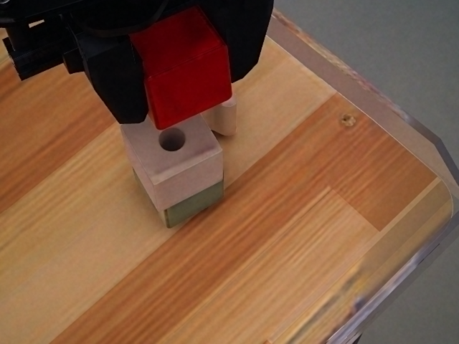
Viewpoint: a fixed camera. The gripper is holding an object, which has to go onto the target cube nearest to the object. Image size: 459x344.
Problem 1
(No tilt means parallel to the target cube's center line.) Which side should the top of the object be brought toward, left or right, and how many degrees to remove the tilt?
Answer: Right, 2°
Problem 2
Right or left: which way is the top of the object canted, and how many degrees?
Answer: Left, 2 degrees
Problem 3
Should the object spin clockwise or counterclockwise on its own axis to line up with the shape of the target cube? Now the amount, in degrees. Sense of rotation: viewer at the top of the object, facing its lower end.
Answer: 1 deg counterclockwise
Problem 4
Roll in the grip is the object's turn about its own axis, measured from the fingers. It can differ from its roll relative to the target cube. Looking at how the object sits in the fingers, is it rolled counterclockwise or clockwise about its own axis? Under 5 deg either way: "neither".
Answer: neither
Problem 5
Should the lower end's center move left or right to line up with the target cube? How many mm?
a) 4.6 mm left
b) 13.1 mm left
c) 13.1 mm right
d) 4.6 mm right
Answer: a
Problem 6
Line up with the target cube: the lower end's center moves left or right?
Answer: Left
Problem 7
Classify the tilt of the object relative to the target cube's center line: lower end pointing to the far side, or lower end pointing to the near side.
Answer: Near side
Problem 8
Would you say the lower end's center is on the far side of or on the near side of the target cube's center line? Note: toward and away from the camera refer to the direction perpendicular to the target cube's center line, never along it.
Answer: Far side
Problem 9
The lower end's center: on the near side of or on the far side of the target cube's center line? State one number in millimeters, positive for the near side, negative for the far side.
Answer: -2.4
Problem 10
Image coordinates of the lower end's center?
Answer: (177, 86)
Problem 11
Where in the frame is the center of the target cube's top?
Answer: (171, 137)
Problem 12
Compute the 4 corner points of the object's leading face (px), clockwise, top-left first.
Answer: (122, 73), (194, 41), (233, 99), (158, 133)
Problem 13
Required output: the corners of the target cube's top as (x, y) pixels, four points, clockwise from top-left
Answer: (118, 124), (187, 91), (224, 149), (153, 185)
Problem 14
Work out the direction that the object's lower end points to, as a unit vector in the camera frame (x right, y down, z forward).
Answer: [0.06, 0.54, 0.84]
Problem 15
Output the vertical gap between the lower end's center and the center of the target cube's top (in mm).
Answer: 33.6
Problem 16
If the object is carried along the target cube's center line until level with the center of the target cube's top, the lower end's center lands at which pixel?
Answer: (182, 130)
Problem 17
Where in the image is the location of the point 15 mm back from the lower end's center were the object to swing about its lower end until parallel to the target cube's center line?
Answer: (174, 63)
